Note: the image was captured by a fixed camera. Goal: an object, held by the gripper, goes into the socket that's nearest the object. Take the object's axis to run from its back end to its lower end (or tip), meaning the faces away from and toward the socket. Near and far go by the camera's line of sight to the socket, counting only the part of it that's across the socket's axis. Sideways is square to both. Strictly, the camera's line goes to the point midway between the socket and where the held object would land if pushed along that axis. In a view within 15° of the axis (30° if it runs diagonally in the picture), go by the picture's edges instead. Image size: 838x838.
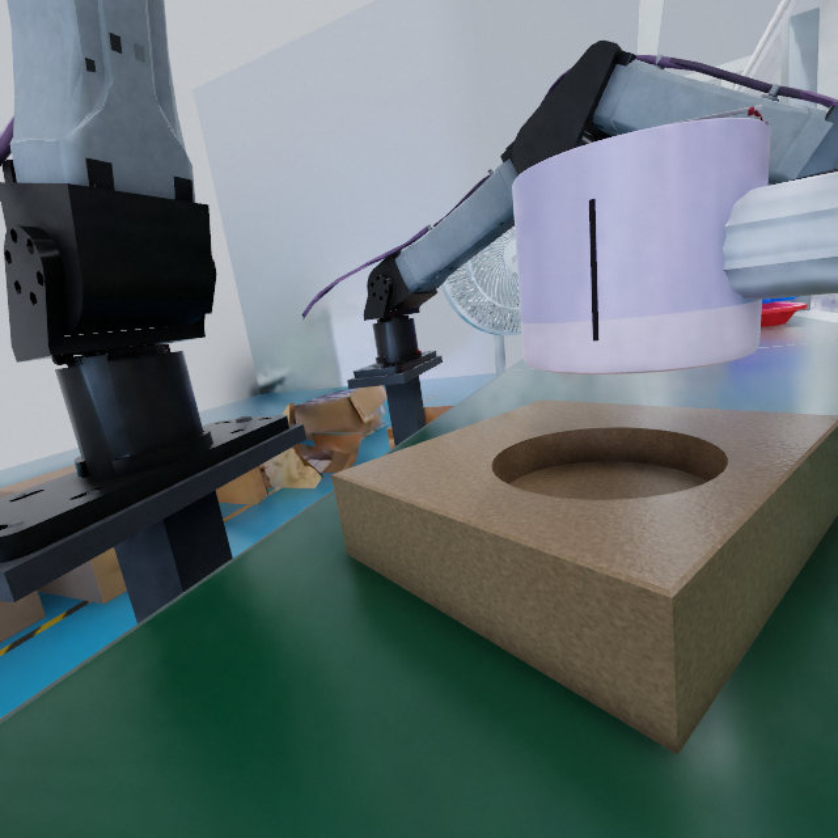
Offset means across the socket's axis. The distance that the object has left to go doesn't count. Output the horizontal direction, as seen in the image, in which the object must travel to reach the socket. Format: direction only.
left
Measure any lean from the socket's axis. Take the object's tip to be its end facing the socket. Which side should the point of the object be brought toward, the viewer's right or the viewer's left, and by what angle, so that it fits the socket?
The viewer's right, 2°
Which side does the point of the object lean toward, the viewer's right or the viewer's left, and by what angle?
The viewer's left, 2°
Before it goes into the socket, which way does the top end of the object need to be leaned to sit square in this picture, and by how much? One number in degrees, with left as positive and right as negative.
2°
